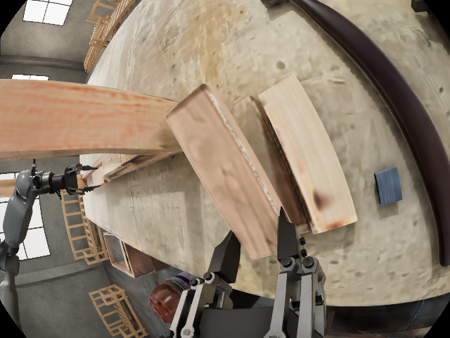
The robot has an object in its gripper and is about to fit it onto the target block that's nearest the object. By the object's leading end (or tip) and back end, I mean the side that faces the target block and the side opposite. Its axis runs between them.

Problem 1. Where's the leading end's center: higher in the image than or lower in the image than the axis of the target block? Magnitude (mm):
Lower, 2.3 mm

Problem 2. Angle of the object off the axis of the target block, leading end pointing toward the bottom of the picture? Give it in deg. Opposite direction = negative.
-13.9

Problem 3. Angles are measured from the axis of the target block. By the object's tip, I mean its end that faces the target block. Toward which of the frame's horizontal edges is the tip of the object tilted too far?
Toward the top edge

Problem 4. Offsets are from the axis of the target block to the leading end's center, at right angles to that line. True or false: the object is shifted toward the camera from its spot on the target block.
False

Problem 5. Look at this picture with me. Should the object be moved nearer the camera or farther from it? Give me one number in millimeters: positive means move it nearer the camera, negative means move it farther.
+7.0 mm

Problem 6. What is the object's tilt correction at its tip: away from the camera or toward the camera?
The tip needs 13.0° toward the camera.

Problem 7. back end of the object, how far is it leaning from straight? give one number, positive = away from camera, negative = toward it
-13.0°
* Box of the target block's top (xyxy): [216, 94, 310, 243]
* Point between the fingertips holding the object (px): (259, 216)
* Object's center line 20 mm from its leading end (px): (230, 181)
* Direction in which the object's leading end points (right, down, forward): [0.34, -0.26, 0.90]

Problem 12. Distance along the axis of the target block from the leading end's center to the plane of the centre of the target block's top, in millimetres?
Can't tell exactly at this size: probably 28 to 48 mm. A closer look would settle it.
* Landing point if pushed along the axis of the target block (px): (254, 171)
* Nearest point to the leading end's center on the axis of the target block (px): (244, 170)
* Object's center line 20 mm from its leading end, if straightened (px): (224, 175)
